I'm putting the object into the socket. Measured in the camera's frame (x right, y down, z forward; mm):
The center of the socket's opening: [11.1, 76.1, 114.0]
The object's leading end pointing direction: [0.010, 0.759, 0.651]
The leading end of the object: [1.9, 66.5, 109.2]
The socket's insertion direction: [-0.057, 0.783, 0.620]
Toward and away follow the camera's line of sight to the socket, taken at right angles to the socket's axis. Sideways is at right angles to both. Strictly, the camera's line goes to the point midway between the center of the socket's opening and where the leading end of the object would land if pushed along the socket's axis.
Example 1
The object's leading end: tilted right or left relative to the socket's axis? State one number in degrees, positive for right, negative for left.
3
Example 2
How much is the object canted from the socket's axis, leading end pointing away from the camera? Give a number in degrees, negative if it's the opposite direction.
3
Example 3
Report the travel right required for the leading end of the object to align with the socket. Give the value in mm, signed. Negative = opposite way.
10
